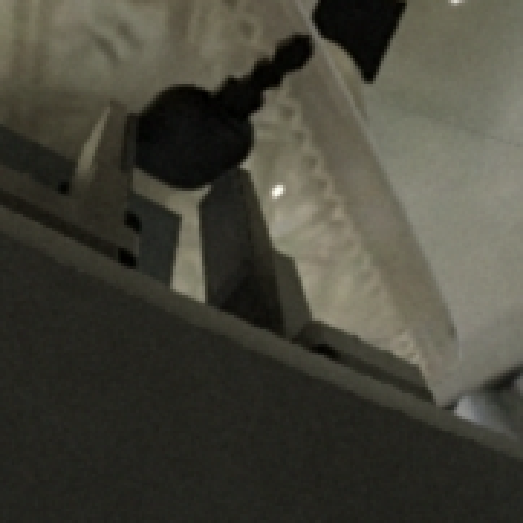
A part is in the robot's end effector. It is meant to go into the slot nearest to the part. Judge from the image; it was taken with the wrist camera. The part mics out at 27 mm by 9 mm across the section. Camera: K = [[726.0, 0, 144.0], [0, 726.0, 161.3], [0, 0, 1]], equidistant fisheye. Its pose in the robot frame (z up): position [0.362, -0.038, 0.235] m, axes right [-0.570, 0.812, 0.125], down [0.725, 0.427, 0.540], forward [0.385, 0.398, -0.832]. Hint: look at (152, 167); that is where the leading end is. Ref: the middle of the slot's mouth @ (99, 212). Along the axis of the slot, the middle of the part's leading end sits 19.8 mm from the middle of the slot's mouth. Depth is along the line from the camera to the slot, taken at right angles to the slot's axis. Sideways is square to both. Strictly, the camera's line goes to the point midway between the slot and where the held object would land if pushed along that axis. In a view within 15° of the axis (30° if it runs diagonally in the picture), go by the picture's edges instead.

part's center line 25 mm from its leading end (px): (200, 128)
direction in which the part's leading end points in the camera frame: [-0.45, 0.37, 0.81]
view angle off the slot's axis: 38°
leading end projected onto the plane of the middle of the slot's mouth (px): (112, 193)

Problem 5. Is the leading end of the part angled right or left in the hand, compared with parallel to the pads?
left

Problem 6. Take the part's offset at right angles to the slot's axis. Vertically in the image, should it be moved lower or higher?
Lower

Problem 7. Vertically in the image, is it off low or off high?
High

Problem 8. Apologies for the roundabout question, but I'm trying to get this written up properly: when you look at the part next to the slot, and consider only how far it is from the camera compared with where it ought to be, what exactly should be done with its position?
Move it closer to the camera

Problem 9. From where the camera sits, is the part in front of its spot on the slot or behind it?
behind

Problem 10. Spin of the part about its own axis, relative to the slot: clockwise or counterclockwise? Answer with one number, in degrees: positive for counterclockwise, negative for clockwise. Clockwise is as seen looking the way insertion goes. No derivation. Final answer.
-7

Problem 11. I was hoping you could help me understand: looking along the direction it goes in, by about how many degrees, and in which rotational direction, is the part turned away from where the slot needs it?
7° clockwise

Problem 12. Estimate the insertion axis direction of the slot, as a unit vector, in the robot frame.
[0.88, 0.00, -0.48]

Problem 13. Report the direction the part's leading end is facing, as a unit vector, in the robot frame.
[0.84, 0.12, -0.53]

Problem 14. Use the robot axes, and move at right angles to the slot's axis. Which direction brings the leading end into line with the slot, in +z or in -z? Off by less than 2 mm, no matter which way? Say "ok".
+z

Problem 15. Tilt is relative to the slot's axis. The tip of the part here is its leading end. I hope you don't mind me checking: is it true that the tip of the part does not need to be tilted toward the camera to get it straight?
No

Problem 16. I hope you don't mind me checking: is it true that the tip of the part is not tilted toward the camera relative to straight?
Yes

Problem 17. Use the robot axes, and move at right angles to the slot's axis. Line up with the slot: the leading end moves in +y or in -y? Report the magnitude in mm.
3 mm -y

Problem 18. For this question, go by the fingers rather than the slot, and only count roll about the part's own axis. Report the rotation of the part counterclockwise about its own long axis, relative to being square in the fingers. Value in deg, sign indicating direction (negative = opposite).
-1
